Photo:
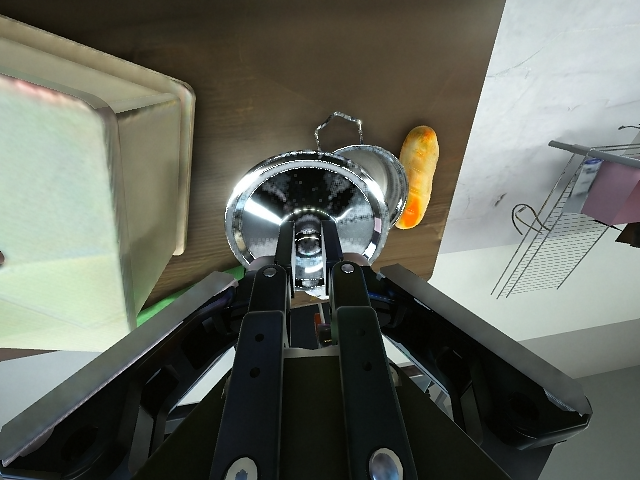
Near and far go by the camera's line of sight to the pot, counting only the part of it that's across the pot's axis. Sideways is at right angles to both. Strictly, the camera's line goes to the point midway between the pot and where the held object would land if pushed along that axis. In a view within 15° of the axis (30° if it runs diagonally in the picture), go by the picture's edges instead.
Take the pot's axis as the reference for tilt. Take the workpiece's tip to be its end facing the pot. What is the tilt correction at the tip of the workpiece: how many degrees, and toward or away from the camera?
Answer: 2.2° toward the camera
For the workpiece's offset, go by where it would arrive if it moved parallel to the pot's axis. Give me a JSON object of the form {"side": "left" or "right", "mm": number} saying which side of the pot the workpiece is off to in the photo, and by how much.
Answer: {"side": "left", "mm": 39}
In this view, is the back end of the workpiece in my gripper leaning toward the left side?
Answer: Yes
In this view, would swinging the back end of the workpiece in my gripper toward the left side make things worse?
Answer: Yes
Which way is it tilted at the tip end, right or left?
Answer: right
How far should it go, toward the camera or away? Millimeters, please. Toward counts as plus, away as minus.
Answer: -31 mm
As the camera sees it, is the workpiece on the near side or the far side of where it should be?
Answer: the near side
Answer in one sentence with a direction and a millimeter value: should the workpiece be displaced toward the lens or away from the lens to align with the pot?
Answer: It should be displaced 31 mm away from the lens.
